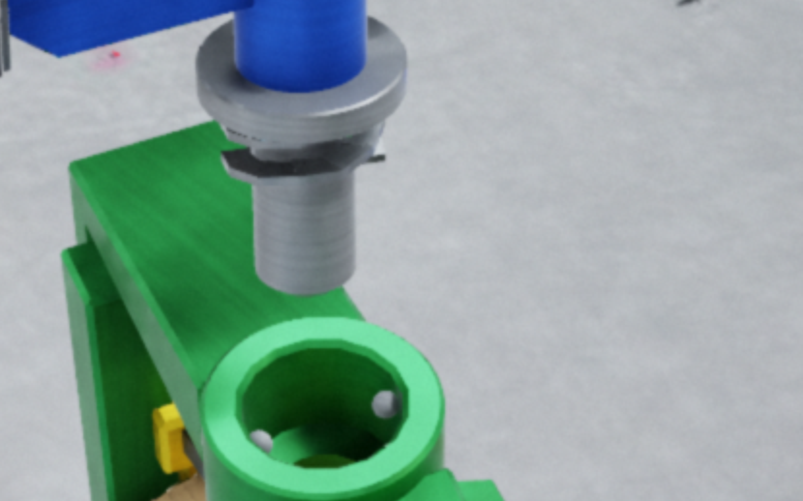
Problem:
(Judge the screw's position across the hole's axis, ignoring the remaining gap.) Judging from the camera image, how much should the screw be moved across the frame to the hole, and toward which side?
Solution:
1.4 mm toward the right
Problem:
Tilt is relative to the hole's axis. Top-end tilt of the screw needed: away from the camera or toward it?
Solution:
The top end needs tilting 11° toward the camera.
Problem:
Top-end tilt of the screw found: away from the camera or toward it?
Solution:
The top end is tilted 11° away from the camera.
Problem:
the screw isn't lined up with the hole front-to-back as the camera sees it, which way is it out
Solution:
back, away from the camera
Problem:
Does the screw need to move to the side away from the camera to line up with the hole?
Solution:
No
